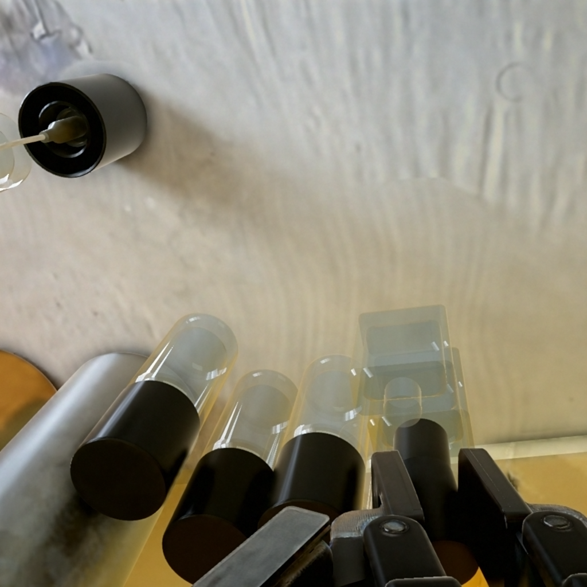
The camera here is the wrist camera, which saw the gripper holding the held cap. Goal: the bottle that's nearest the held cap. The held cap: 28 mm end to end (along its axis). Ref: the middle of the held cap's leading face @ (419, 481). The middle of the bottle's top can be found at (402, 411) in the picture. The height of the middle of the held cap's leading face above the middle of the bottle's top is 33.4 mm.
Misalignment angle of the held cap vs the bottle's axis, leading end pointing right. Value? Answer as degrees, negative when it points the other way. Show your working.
Leading end at (419, 481)
20 mm back along its center line: (434, 541)
If it were straight, that would be at (420, 534)
The difference has a component of 13.9 px right
At about 4.09 px/mm, that's 13.9 / 4.09 = 3.4 mm
Its tail end leans asin(3.4 / 20) = 10° that way, so its leading end points left
So: -10

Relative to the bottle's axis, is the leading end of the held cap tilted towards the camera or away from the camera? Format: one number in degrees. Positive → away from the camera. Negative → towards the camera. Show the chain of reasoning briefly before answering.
Leading end at (419, 481)
20 mm back along its center line: (434, 541)
If it were straight, that would be at (420, 534)
The difference has a component of 6.9 px away from the camera
At about 3.08 px/mm, that's 6.9 / 3.08 = 2.2 mm
Its tail end leans asin(2.2 / 20) = 6° that way, so its leading end points towards the camera
So: -6

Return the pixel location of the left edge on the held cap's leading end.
(384, 484)

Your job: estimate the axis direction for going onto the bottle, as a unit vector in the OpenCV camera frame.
[0.17, -0.39, 0.90]

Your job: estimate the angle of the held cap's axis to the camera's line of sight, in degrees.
47 degrees

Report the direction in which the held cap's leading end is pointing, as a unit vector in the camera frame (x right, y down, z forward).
[-0.01, -0.49, 0.87]

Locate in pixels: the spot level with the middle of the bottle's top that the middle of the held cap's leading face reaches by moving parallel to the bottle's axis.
(417, 413)
